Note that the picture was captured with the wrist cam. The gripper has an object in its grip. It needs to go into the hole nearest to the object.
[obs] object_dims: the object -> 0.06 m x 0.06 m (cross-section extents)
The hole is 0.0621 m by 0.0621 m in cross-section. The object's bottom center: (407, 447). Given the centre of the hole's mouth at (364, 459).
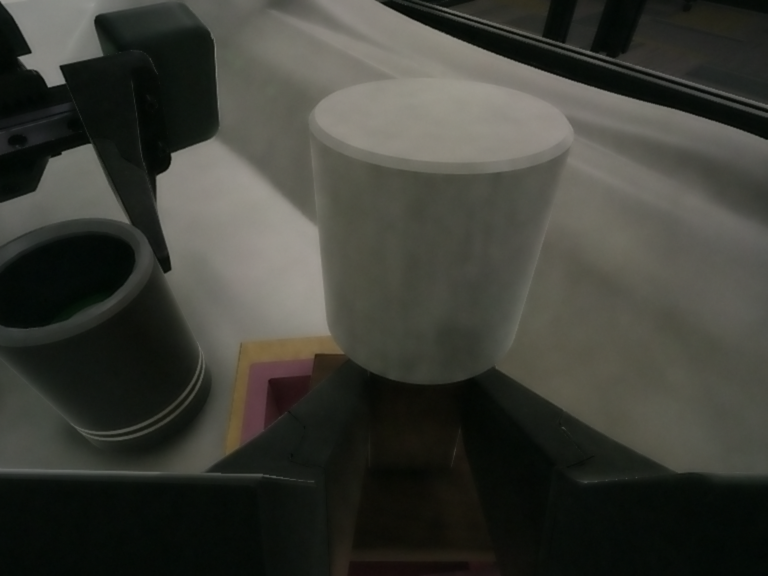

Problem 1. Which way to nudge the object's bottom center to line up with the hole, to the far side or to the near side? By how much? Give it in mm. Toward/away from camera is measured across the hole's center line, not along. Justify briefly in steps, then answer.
Bottom at (407, 447), hole at (364, 459)
Gap along the axis ≈ 5.8 mm
Pushed straight in, it lands at (406, 455)
Its miss has a component of 5.3 px to the far side
Scale that way ≈ 3.28 px/mm
Offset = 5.3 / 3.28 = 1.6 mm
So: near side, 1.6 mm
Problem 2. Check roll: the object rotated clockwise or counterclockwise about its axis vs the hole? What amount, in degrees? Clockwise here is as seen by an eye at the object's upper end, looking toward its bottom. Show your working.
Across its bottom, its midline runs from (304, 447) to (509, 448)
Matched to the hole, that would run from (303, 456) to (506, 439)
So it's rolled about 6° clockwise
So: clockwise, 6°
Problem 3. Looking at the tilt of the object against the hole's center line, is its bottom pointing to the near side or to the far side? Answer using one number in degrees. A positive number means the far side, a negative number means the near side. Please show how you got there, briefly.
If it were straight, the object would be seen about 24° from end-on
It's seen about 31° from end-on
Its upper end leans 31 - 24 = 7° to the far side, so its bottom points to the near side
So: -7
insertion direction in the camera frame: [-0.01, 0.69, 0.72]
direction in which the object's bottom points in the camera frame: [-0.02, 0.77, 0.64]
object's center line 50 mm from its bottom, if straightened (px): (419, 347)
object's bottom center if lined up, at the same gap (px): (364, 451)
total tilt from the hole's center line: 7°
